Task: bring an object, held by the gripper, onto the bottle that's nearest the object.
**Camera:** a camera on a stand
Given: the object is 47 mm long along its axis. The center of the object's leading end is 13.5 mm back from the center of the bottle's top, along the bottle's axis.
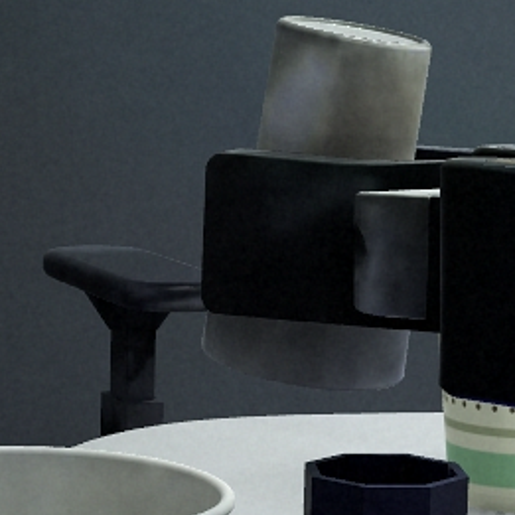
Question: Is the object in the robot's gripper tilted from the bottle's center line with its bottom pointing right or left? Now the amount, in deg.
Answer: left, 7°

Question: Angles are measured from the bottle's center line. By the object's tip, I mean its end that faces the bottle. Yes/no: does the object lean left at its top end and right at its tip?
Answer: no

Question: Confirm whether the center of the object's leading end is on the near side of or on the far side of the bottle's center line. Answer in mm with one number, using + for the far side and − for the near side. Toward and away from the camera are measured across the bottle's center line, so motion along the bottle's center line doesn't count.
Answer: +7.5

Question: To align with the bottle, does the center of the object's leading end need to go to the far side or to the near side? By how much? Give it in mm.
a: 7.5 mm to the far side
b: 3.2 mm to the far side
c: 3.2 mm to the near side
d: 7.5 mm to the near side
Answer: d

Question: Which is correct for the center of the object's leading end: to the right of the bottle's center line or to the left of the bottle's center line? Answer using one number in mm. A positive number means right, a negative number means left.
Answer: -12.2

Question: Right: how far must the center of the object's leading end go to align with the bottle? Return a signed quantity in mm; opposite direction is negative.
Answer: +12.2

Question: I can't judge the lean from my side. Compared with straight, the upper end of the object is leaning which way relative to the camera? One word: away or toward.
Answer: toward

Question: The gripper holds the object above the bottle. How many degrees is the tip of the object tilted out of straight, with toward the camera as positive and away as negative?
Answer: -5°

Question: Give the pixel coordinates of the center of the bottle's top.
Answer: (386, 469)

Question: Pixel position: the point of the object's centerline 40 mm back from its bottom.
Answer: (346, 81)

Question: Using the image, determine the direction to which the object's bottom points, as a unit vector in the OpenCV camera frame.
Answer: [-0.16, 0.96, 0.24]

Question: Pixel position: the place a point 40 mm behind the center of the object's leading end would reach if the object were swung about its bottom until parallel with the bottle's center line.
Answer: (310, 75)

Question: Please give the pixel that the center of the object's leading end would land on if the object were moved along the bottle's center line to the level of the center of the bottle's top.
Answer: (299, 455)
